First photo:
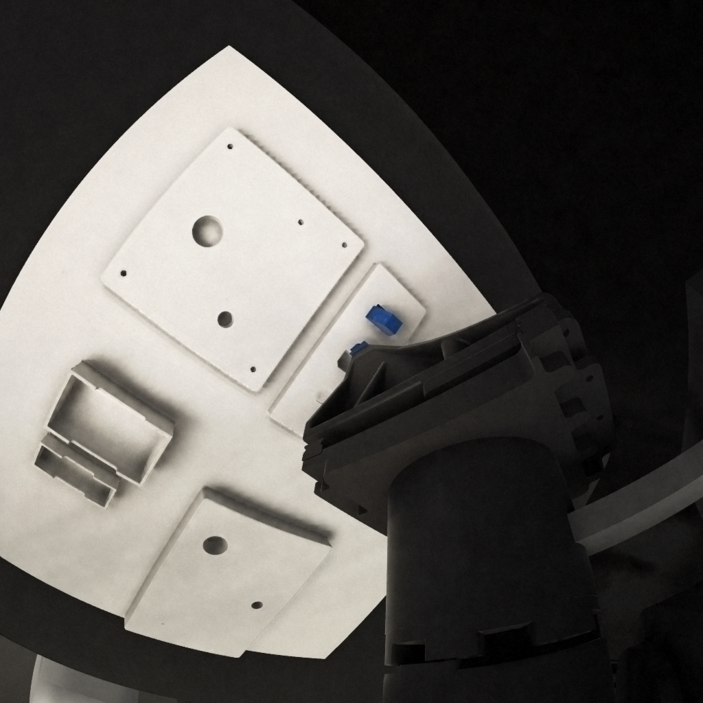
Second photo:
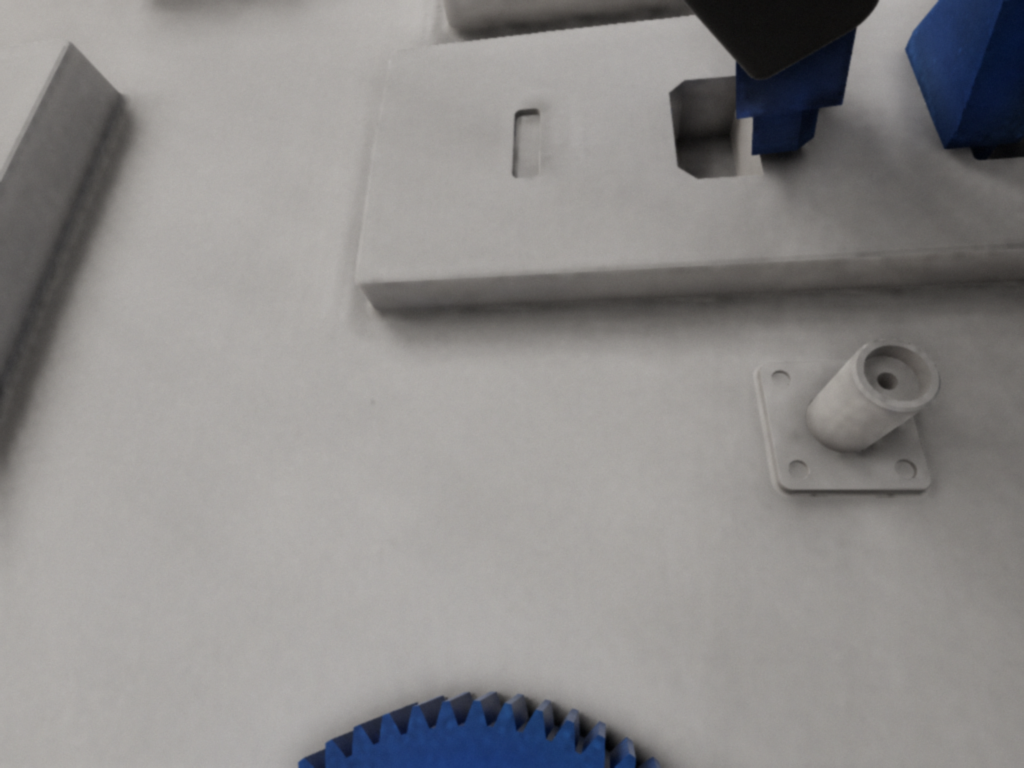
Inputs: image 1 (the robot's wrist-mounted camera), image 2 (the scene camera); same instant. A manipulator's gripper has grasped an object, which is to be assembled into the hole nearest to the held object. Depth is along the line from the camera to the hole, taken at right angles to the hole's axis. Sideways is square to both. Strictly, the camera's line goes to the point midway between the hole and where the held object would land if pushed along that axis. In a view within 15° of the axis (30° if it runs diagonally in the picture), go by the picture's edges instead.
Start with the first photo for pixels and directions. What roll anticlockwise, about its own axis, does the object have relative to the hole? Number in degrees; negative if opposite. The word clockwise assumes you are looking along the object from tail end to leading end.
-10
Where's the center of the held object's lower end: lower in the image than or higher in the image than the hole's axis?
Higher
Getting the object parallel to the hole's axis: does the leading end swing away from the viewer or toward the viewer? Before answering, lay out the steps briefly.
Leading end at (362, 354)
10 mm back along its center line: (367, 359)
If it were straight, that would be at (370, 357)
The difference has a component of 1.2 px toward the viewer
At about 1.43 px/mm, that's 1.2 / 1.43 = 0.8 mm
Its tail end leans asin(0.8 / 10) = 5° that way, so its leading end points away from the viewer
Final answer: Toward
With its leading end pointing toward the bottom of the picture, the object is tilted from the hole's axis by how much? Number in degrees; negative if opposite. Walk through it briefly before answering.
Leading end at (362, 354)
10 mm back along its center line: (367, 359)
If it were straight, that would be at (370, 357)
The difference has a component of 3.1 px toward the bottom of the picture
At about 1.67 px/mm, that's 3.1 / 1.67 = 1.9 mm
Its tail end leans asin(1.9 / 10) = 11° that way, so its leading end points toward the top of the picture
Final answer: -11
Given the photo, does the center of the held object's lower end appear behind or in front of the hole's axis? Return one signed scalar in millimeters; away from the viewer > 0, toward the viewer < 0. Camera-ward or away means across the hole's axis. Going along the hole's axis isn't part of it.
2.7
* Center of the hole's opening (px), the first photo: (352, 365)
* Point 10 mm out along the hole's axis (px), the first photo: (359, 369)
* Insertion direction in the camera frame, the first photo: [-0.44, -0.16, 0.88]
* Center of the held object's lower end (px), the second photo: (783, 108)
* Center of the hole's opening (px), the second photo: (713, 125)
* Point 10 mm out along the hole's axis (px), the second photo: (726, 65)
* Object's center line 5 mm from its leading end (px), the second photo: (785, 78)
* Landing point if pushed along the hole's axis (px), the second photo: (778, 121)
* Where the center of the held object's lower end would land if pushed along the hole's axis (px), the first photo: (360, 354)
